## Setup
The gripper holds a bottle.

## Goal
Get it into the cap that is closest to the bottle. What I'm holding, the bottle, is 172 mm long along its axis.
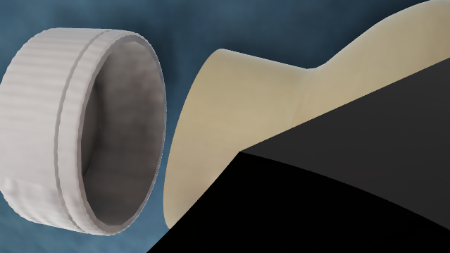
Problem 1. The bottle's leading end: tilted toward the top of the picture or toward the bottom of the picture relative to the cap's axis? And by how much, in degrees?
up, 9°

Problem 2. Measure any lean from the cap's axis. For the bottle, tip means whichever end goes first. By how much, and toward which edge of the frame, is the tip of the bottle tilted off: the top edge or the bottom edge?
9° toward the top edge

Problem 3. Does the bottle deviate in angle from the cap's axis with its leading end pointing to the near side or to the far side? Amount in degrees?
near side, 4°

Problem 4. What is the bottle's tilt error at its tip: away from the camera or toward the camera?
The tip is off by 4° toward the camera.

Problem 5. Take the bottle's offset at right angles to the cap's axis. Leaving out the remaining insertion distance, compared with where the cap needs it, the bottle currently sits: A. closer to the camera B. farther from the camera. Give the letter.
A

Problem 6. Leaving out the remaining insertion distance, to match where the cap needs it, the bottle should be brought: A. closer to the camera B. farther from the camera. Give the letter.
B

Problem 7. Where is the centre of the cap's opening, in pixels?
(128, 134)

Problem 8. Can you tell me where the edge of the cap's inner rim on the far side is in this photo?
(162, 138)

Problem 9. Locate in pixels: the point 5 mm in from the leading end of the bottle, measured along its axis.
(226, 147)

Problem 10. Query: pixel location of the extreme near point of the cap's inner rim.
(81, 129)

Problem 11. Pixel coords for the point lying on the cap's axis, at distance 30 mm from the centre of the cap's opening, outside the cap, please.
(275, 151)

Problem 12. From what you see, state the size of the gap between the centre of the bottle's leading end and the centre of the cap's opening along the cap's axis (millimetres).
16.6 mm

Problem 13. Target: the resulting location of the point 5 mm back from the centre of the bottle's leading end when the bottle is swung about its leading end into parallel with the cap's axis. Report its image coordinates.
(226, 143)

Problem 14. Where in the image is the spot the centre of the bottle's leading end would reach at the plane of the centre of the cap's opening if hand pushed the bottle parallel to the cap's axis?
(120, 130)
